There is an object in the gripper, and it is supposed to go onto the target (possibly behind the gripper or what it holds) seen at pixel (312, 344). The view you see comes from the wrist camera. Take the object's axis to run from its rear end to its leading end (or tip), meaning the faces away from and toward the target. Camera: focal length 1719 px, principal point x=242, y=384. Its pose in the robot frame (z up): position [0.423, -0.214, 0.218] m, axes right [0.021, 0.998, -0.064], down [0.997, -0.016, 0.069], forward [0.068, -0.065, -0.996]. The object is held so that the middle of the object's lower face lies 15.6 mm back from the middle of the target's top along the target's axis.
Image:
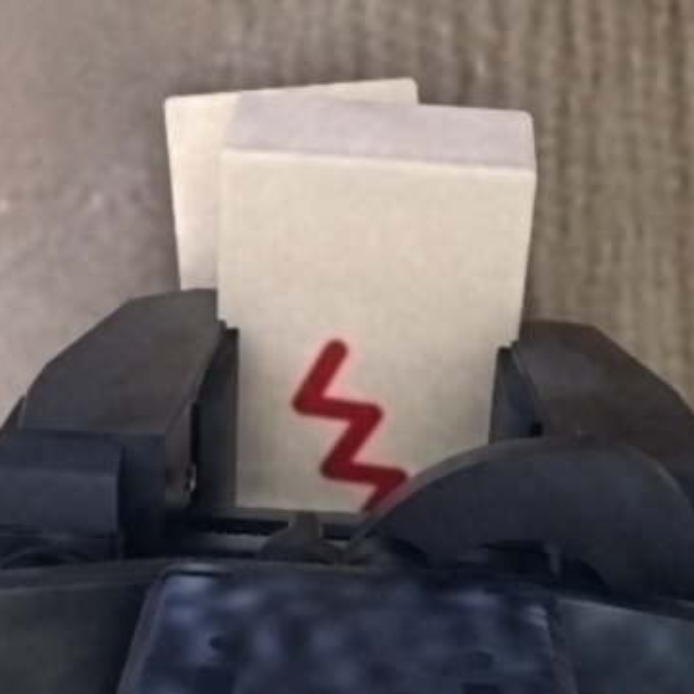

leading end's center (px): x=366, y=359
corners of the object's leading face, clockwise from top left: x=236, y=90, x=533, y=107, x=478, y=590, x=228, y=569
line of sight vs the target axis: 3.0°
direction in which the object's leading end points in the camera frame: [0.11, -0.52, 0.85]
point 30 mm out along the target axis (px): x=305, y=358
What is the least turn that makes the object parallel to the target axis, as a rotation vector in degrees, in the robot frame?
[-4, -27, 0]
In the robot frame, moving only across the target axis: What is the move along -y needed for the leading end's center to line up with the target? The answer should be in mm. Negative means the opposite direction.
6.3
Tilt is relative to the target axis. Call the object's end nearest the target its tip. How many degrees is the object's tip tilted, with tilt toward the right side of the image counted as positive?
3.1°
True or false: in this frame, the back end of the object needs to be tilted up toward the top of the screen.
True
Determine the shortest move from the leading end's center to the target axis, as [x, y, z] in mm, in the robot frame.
[-1.0, -6.3, 0.0]
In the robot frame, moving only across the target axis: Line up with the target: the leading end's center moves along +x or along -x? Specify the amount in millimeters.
1.0 mm -x
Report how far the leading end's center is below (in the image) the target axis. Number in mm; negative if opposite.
0.8
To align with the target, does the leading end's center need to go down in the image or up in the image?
up
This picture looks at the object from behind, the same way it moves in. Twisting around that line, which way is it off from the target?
Clockwise.
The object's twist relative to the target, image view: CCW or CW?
CW
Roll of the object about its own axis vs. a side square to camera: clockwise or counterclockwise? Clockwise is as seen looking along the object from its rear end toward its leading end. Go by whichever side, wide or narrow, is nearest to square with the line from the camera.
counterclockwise
